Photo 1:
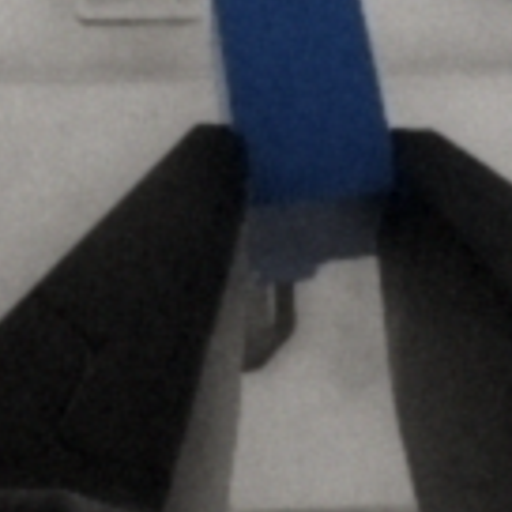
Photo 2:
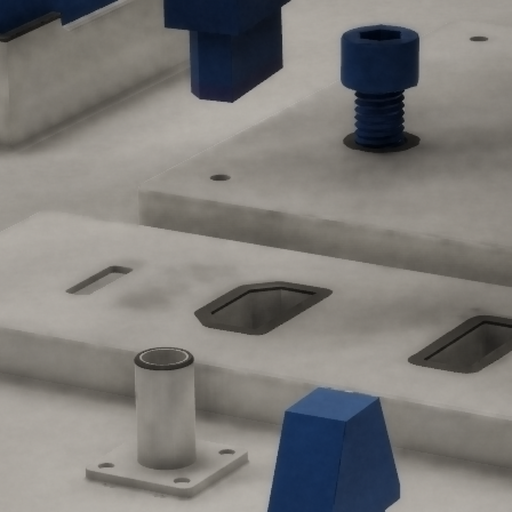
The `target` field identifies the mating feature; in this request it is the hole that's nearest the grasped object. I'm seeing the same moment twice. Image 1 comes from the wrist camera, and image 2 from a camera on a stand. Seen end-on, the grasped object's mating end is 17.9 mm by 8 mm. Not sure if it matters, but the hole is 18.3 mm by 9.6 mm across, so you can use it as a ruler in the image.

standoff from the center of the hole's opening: 33.8 mm
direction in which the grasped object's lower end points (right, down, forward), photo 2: [0.02, 0.93, 0.37]
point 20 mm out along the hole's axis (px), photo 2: (255,178)
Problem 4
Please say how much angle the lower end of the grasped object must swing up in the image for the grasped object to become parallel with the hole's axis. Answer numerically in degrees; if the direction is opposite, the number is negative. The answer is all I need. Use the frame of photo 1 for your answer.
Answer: 1
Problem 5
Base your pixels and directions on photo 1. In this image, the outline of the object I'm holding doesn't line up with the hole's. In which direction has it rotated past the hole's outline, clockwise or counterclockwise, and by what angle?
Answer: Counterclockwise, 4°.
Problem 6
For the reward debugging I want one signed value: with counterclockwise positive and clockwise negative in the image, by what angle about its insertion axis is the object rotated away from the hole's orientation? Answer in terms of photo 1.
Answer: 4°
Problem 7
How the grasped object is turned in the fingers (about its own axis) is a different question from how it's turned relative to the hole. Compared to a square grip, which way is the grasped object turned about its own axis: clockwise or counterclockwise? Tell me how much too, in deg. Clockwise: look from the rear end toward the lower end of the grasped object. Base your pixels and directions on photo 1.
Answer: counterclockwise, 8°
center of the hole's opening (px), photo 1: (231,270)
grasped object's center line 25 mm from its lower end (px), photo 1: (299,82)
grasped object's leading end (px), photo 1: (284,188)
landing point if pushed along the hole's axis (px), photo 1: (267,281)
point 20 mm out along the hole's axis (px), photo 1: (236,219)
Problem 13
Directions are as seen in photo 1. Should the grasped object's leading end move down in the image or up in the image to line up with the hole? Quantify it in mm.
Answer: up, 1.2 mm
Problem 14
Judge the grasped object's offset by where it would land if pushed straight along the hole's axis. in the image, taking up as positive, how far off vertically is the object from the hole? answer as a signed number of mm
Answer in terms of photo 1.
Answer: -1.2 mm
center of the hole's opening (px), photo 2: (258,306)
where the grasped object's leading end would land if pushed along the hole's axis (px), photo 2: (238,299)
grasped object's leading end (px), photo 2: (233,83)
